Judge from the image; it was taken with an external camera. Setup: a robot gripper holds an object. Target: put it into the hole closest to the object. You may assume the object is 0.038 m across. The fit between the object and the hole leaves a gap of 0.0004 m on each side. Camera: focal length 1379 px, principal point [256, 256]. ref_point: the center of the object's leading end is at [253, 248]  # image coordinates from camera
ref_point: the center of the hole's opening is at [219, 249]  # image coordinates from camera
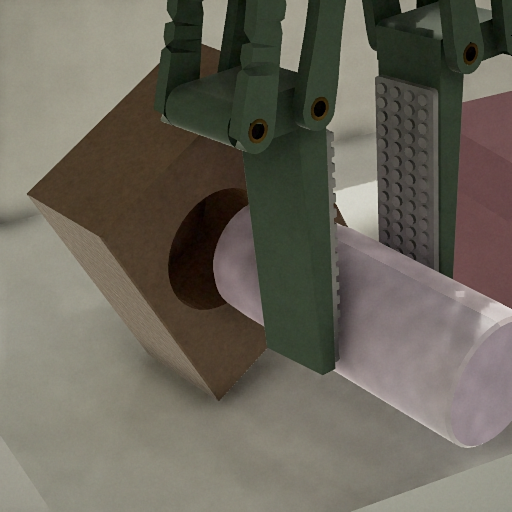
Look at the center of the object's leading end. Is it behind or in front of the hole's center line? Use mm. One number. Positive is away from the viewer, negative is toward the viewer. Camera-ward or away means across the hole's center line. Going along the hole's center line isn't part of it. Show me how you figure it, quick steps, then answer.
Leading end at [253, 248], hole at [219, 249]
Gap along the axis ≈ 1.7 mm
Pushed straight in, it lands at [249, 247]
Its miss has a component of 25.2 px away from the viewer
Scale that way ≈ 2.26 px/mm
Offset = 25.2 / 2.26 = 11.2 mm
Answer: 11.2
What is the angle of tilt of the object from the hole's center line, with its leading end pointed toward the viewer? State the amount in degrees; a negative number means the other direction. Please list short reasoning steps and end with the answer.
If it were straight, the object would be seen about 47° from end-on
It's seen about 49° from end-on
Its back end leans 49 - 47 = 2° away from the viewer, so its leading end points toward the viewer
Answer: 2
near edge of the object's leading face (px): [220, 230]
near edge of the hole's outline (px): [178, 227]
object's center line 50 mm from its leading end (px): [371, 314]
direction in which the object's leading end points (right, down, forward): [-0.67, -0.37, 0.65]
